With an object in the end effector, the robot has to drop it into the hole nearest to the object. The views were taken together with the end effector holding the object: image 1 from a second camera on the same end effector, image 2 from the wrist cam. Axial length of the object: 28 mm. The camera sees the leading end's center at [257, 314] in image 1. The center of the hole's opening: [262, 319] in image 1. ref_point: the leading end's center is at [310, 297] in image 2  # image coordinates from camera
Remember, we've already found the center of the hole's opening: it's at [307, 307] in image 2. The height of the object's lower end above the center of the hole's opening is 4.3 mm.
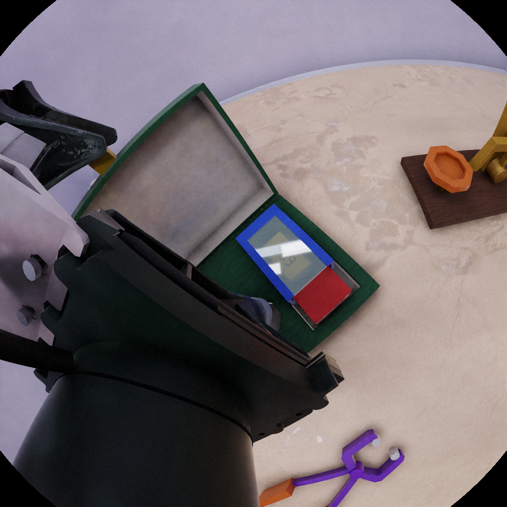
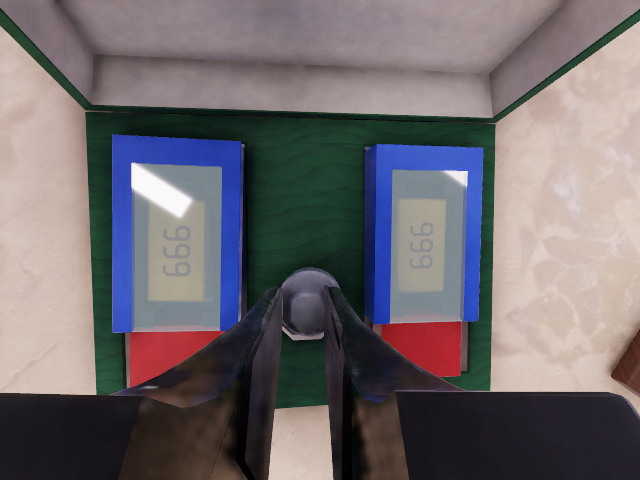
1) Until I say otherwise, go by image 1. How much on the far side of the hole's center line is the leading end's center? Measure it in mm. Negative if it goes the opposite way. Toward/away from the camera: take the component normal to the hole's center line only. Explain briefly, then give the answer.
Image 1: leading end at [257, 314], hole at [262, 319]
Image 2: leading end at [310, 297], hole at [307, 307]
Let g be the gap along the axis, d the offset away from image 1's camera, and s the offset downward in image 1
s ≈ -3.9 mm
In image 1 it looks 4.3 mm out along the axis: 0.33 g + 0.94 d + 0.03 s = 4.3
In image 2 it looks -2.8 mm out along the axis: 0.25 g - 0.94 d + 0.24 s = -2.8
Solving: g = 4.4 mm, d = 3.2 mm
Answer: +3.2
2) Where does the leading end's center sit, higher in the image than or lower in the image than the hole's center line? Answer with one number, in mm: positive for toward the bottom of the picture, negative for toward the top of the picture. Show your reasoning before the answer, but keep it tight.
Leading end at [257, 314], hole at [262, 319]
Gap along the axis ≈ 4.3 mm
Pushed straight in, it lands at [259, 314]
Its miss has a component of 4.8 px toward the top of the picture
Scale that way ≈ 1.22 px/mm
Offset = 4.8 / 1.22 = 3.9 mm
Answer: -3.9
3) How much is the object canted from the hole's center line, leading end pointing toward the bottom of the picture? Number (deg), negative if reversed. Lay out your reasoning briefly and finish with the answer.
Leading end at [257, 314]
10 mm back along its center line: [251, 314]
If it were straight, that would be at [253, 313]
The difference has a component of 1.4 px toward the bottom of the picture
At about 1.31 px/mm, that's 1.4 / 1.31 = 1.1 mm
Its rear end leans asin(1.1 / 10) = 6° that way, so its leading end points toward the top of the picture
Answer: -6
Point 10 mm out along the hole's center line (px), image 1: [258, 319]
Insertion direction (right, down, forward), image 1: [0.37, 0.33, 0.87]
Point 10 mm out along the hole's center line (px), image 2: [309, 312]
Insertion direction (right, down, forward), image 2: [-0.14, -0.06, 0.99]
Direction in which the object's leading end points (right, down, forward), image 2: [0.00, -0.05, 1.00]
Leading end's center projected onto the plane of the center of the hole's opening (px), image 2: [309, 295]
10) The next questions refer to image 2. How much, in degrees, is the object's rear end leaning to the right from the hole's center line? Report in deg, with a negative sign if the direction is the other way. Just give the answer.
-8
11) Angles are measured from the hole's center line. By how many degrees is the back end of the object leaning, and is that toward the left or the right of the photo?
8°, toward the left.
